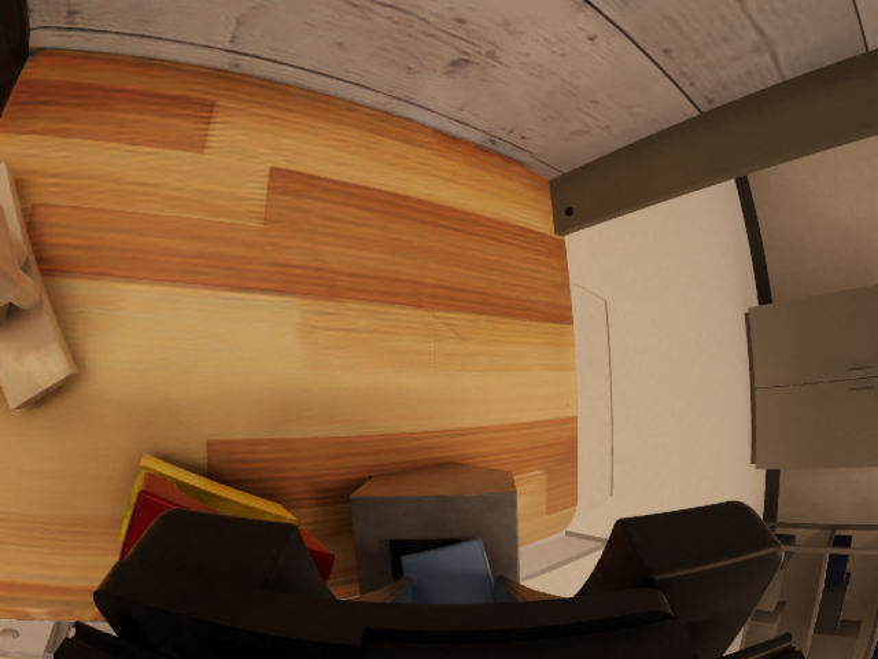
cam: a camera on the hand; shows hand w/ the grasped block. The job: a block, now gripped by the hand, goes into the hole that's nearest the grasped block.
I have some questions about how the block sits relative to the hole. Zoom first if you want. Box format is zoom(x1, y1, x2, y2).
zoom(320, 429, 550, 659)
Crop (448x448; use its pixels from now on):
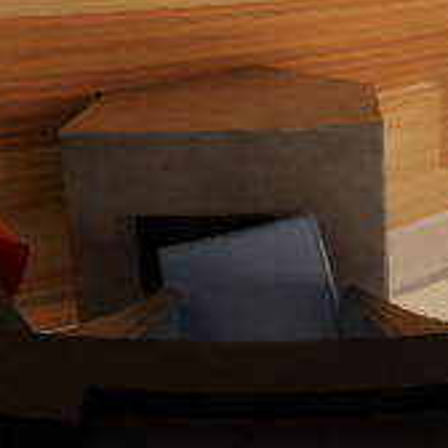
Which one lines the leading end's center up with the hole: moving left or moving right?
Left
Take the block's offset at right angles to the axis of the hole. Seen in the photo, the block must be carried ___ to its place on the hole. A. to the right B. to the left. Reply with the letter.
B
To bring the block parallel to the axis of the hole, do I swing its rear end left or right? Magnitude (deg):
Left, 3 degrees
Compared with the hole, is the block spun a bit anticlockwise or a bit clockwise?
anticlockwise
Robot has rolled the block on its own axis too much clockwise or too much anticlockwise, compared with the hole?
anticlockwise
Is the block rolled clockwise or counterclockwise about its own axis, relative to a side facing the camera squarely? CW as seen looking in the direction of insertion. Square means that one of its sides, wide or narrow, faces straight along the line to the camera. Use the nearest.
Counterclockwise
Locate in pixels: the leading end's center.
[255, 295]
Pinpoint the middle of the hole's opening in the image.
[197, 284]
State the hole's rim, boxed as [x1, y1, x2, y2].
[113, 213, 281, 349]
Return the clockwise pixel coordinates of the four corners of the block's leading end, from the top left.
[158, 247], [313, 210], [350, 336], [201, 370]
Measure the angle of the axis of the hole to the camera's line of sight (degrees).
26 degrees
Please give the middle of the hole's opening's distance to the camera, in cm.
17.4 cm
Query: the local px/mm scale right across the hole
5.2
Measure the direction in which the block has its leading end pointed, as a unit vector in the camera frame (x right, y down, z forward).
[0.05, 0.11, 0.99]
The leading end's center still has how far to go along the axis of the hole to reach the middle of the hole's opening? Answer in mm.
3 mm
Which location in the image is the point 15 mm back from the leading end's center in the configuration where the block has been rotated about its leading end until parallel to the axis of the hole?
[248, 330]
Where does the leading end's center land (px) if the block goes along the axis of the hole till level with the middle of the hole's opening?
[256, 288]
